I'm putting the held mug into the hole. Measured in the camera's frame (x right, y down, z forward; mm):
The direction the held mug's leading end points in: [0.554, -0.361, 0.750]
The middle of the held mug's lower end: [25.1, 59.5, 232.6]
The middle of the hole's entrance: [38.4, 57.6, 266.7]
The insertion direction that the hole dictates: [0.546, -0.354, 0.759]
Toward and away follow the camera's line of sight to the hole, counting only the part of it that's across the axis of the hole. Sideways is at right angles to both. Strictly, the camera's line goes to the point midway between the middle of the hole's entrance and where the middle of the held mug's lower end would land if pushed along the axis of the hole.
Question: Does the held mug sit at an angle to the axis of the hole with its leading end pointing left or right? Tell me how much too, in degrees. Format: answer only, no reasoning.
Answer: 0°
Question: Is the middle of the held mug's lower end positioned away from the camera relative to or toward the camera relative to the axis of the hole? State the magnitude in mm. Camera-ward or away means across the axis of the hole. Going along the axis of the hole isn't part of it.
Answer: toward, 14.1 mm
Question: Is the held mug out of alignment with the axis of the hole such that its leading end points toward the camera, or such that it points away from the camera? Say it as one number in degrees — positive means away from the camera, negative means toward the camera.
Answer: -1
